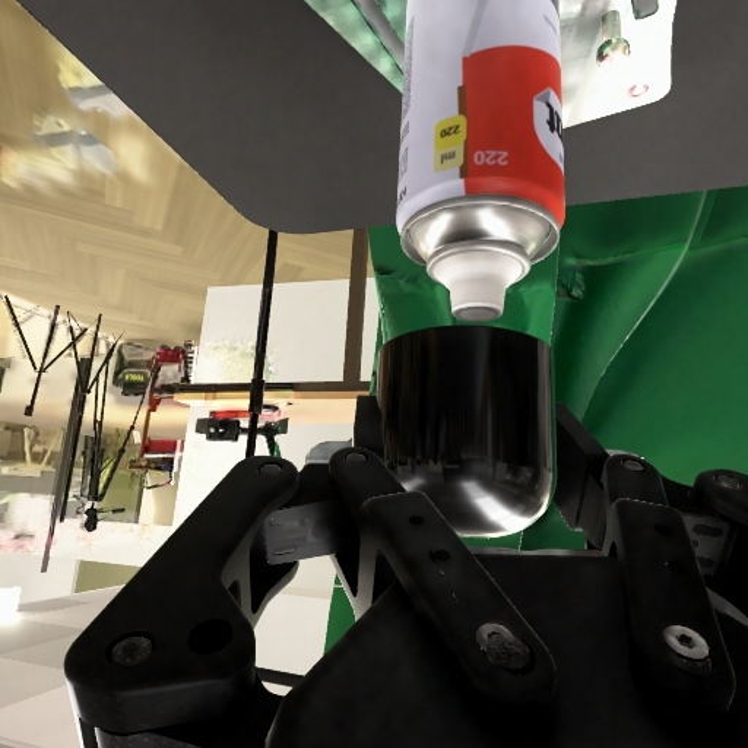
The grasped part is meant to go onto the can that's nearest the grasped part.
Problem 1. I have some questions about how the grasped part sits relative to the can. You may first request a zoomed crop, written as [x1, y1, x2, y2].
[340, 230, 640, 530]
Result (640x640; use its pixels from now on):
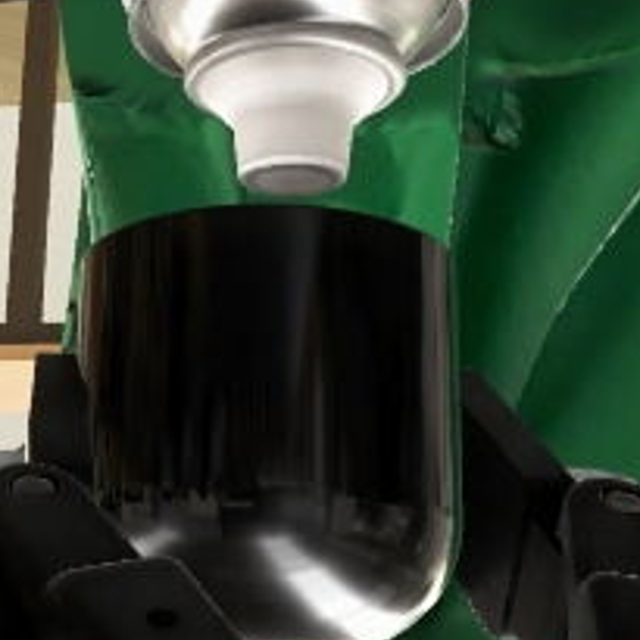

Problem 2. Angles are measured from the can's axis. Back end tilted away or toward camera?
toward

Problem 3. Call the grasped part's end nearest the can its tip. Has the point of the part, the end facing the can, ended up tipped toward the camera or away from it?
Away from it

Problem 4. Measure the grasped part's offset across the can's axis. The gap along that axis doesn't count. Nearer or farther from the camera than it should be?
farther

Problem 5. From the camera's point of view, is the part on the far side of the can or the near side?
The far side
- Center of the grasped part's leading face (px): [263, 275]
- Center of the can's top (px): [292, 181]
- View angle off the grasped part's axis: 70°
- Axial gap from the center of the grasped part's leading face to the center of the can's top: 13.2 mm
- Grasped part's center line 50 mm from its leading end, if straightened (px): [257, 629]
